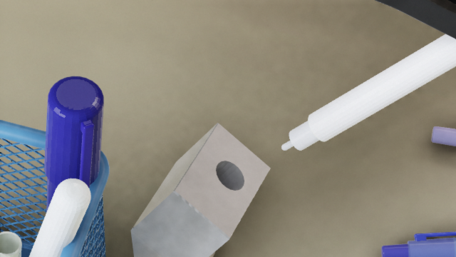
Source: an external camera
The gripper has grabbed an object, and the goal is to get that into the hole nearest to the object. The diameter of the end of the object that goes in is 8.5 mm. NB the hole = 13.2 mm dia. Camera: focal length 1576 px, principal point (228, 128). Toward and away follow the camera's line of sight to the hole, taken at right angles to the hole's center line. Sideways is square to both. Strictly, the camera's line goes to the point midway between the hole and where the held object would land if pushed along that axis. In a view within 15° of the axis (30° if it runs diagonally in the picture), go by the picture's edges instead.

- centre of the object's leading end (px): (282, 148)
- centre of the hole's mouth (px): (230, 175)
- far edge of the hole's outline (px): (238, 168)
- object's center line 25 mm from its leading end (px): (332, 119)
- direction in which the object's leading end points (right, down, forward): [-0.74, 0.45, 0.51]
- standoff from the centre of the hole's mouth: 24.8 mm
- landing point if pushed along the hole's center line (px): (245, 180)
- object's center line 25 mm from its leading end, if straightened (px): (321, 114)
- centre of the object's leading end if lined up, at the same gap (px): (266, 143)
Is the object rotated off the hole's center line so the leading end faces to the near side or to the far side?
near side
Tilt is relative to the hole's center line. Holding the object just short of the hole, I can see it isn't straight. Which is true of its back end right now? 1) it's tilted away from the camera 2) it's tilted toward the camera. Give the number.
1
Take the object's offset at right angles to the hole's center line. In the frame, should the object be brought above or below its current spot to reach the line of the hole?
Above
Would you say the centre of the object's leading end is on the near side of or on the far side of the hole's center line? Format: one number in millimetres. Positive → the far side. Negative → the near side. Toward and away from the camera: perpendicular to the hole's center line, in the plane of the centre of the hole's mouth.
4.9
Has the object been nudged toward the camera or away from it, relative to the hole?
Away from it
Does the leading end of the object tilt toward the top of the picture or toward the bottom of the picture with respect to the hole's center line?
up
